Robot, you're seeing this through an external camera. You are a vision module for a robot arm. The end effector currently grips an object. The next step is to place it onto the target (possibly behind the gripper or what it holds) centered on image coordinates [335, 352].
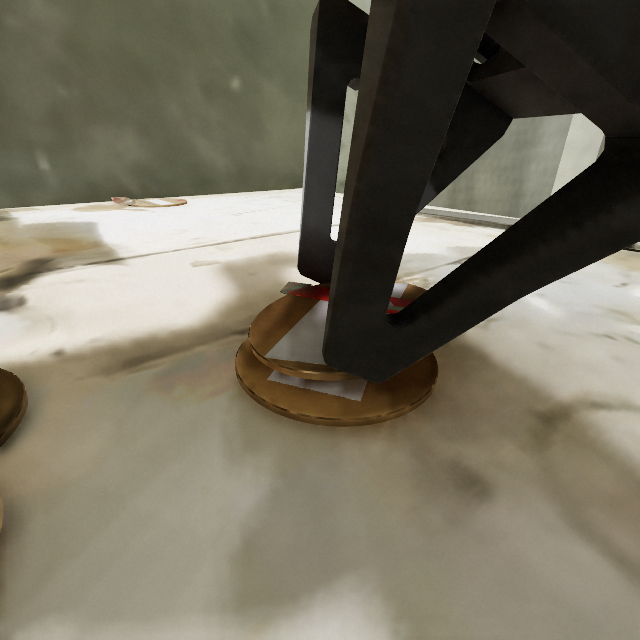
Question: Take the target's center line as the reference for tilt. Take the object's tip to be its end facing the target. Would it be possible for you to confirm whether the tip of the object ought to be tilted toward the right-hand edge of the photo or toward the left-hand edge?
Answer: It ought to be tilted toward the left-hand edge.
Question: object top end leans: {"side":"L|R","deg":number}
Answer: {"side":"L","deg":8}
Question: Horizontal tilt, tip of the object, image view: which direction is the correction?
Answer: Left
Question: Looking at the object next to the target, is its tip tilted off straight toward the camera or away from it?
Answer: Its tip is tilted off away from the camera.
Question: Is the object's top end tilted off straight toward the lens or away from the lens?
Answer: Toward the lens, 2 degrees.
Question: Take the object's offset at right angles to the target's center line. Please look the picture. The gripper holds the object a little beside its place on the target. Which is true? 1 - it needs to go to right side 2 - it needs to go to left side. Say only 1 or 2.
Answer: 2
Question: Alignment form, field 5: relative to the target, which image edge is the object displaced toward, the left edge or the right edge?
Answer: Right edge
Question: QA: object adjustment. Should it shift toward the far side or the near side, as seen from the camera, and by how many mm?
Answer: Near side, 5.3 mm
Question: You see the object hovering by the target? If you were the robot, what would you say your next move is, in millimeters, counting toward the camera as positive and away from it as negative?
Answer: +5.3 mm
